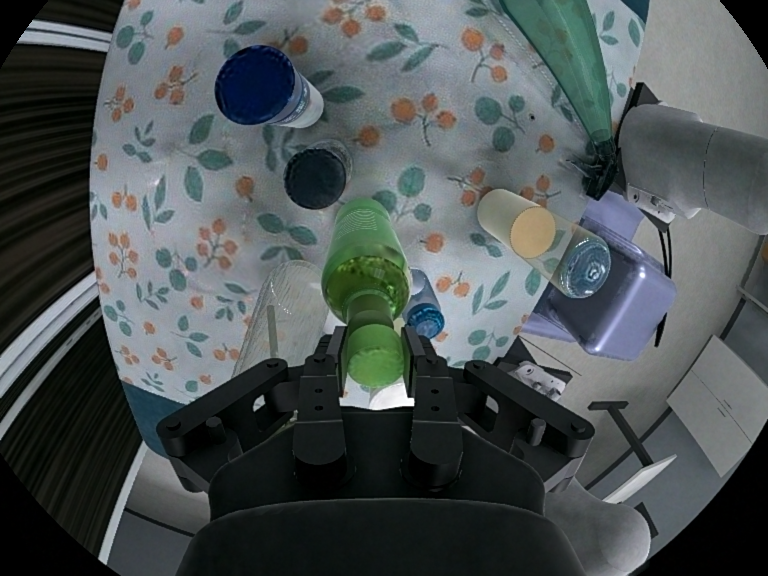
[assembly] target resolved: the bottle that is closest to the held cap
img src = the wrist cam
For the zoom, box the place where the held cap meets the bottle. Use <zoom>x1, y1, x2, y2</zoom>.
<zoom>300, 280, 420, 400</zoom>
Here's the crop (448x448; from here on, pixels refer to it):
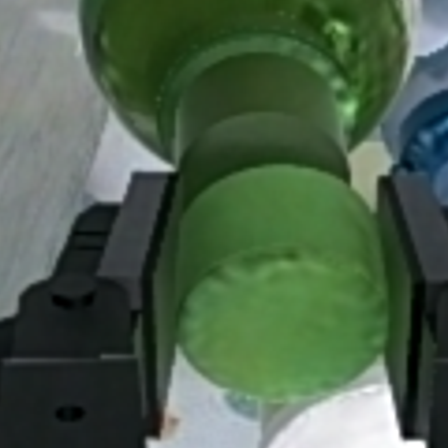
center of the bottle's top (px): (262, 187)
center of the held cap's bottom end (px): (278, 245)
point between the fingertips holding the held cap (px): (280, 253)
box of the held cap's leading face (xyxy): [176, 164, 379, 318]
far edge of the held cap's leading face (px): (284, 318)
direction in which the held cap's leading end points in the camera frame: [-0.06, -0.50, 0.87]
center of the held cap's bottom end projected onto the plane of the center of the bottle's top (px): (275, 211)
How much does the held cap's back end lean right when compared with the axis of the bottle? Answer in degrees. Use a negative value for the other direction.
-1.1
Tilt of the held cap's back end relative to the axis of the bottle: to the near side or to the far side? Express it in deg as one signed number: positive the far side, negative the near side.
0.9
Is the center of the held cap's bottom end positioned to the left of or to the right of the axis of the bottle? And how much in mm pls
right, 1.5 mm
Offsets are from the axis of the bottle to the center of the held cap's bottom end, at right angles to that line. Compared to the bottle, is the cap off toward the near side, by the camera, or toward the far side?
Toward the far side, 4.7 mm.
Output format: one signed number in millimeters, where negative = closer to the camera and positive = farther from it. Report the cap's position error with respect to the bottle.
4.7
